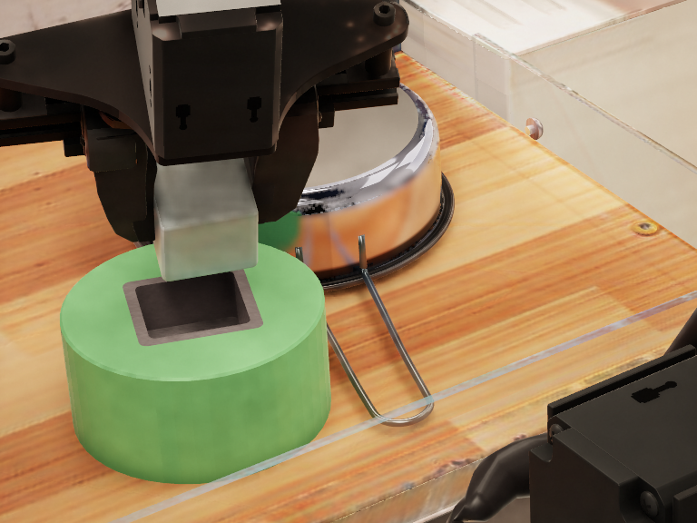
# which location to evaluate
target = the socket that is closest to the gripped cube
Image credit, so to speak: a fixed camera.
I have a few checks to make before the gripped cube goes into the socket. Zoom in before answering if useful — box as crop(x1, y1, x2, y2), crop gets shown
crop(60, 120, 370, 430)
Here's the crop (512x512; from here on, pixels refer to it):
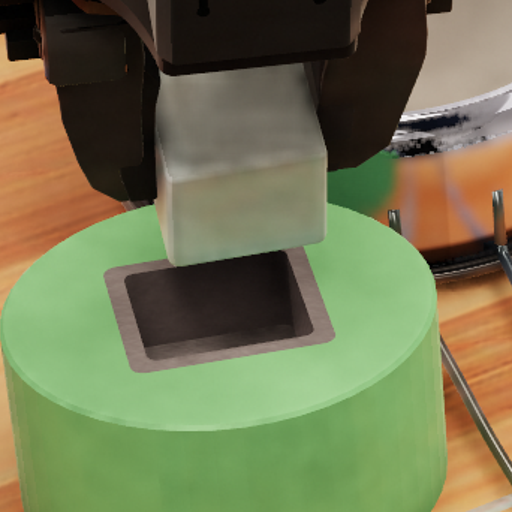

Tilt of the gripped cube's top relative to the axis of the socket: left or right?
right

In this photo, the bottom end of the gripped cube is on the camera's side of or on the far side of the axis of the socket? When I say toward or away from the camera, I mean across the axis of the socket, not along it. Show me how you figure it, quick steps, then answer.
Leading end at (233, 196), socket at (217, 304)
Gap along the axis ≈ 16.9 mm
Pushed straight in, it lands at (242, 288)
Its miss has a component of 13.8 px away from the camera
Scale that way ≈ 3.37 px/mm
Offset = 13.8 / 3.37 = 4.1 mm
So: far side

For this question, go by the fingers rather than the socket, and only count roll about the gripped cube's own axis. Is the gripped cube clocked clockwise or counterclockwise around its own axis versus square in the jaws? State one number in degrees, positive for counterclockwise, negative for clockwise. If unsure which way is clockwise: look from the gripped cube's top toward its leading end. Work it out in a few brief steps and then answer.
Across its leading end, its midline runs from (154, 209) to (311, 183)
Square in the fingers, that would run from (153, 205) to (312, 187)
So it's rolled about 4° counterclockwise
So: 4

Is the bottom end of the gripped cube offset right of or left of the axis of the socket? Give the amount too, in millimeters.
right, 4.1 mm

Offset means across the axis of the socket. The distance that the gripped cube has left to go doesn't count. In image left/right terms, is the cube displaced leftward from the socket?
No

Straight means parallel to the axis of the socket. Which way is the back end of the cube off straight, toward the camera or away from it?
Toward the camera, by 22°.

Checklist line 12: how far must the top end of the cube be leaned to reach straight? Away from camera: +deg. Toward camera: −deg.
22°

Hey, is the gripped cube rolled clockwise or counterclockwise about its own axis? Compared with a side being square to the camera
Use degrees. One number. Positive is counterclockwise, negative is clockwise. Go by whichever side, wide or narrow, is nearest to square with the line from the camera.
11

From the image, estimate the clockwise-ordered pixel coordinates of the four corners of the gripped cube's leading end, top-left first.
(139, 147), (294, 122), (328, 246), (170, 272)

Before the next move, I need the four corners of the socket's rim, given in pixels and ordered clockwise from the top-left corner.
(122, 275), (285, 248), (316, 334), (147, 362)

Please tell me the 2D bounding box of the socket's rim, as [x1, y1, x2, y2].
[122, 248, 316, 362]

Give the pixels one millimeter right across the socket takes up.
6.4

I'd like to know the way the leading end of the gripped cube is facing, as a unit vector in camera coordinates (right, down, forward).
[-0.04, 0.60, 0.80]
